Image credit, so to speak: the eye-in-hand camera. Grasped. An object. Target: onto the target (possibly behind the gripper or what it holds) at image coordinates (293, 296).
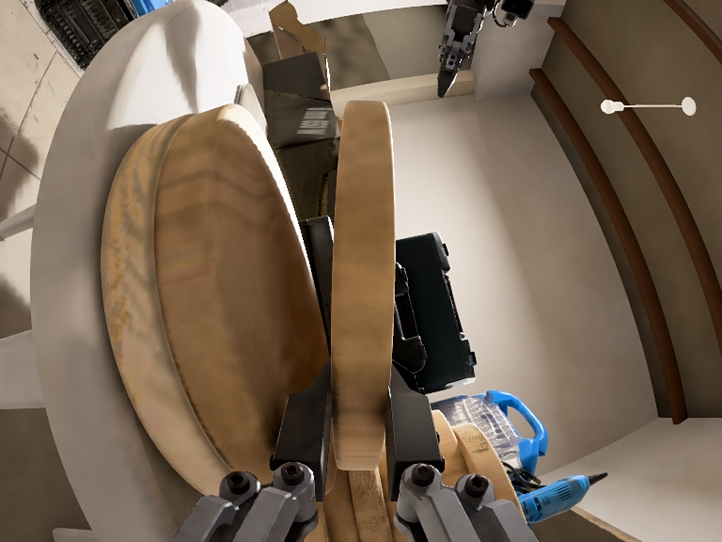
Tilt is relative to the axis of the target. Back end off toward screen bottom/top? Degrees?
Toward screen bottom, 15°

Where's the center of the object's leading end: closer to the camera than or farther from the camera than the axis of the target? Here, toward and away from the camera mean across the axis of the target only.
Farther

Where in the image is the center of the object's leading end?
(344, 285)

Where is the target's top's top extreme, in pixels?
(258, 122)

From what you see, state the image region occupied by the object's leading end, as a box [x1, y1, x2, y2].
[330, 101, 350, 467]

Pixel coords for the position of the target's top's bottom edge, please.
(338, 468)

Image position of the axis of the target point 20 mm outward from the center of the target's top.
(329, 288)

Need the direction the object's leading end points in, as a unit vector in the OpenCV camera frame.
[-1.00, -0.03, -0.01]

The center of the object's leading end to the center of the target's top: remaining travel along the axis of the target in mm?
27 mm

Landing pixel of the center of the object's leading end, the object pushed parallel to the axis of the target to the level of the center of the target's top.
(299, 295)

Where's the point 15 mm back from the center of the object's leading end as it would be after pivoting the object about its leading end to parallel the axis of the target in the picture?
(369, 279)
